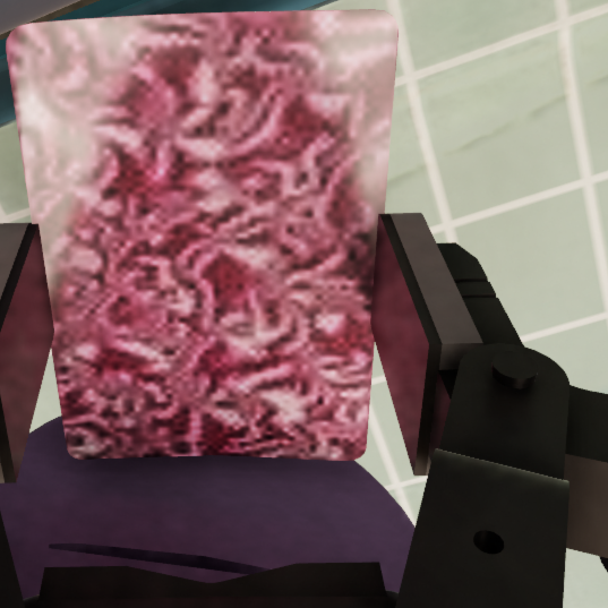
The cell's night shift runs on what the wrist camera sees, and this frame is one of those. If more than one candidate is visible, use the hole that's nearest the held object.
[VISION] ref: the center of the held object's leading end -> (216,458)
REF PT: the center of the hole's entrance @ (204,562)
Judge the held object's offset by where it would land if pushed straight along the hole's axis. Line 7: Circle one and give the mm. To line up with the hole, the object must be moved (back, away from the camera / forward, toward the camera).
Forward, toward the camera, 14.2 mm

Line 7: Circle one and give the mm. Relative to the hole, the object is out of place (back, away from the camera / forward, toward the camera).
Back, away from the camera, 14.2 mm

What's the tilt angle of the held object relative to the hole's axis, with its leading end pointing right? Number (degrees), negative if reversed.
11.3

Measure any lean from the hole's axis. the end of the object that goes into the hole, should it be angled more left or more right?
left

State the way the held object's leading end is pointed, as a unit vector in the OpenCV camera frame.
[0.04, 0.87, 0.49]

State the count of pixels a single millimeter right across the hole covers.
5.5

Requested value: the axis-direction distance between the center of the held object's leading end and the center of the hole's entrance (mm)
11.6 mm

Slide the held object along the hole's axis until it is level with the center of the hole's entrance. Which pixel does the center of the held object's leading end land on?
(205,500)
